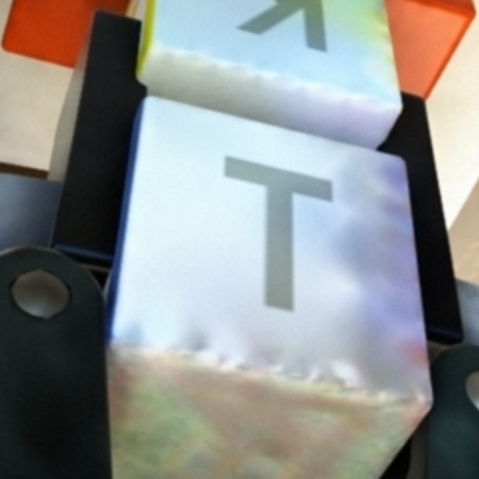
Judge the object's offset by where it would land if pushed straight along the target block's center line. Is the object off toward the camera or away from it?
away
